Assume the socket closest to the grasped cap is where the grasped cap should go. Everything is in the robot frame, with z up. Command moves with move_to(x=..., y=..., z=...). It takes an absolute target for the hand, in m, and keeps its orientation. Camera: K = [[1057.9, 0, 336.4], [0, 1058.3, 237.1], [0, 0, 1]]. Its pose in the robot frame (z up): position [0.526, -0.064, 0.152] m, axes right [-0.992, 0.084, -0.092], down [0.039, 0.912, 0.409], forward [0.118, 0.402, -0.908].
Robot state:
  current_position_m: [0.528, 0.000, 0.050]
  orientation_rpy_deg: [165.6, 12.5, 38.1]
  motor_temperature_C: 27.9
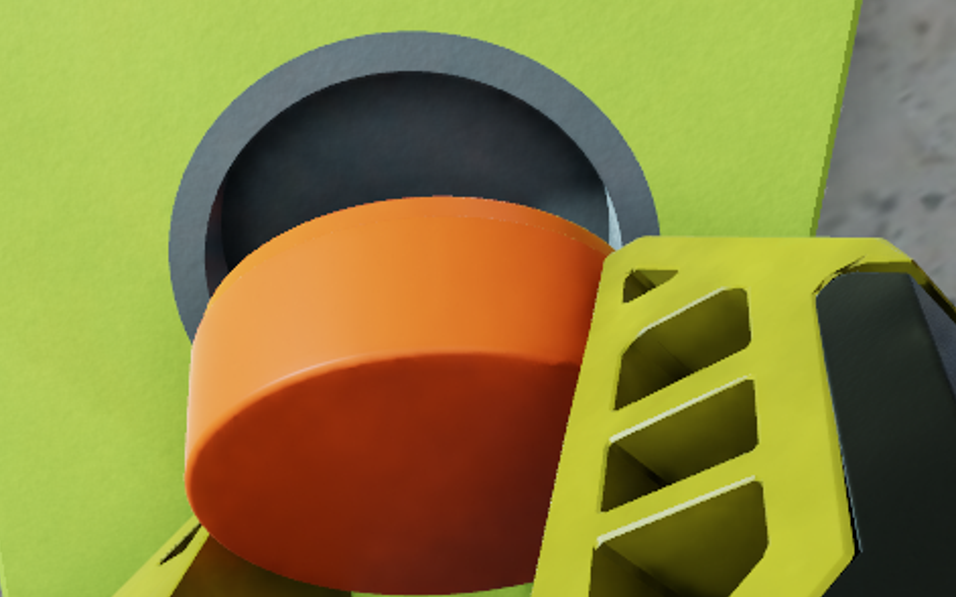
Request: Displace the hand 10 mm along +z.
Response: move_to(x=0.528, y=0.000, z=0.060)

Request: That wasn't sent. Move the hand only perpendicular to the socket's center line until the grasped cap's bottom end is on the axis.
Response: move_to(x=0.530, y=-0.002, z=0.050)
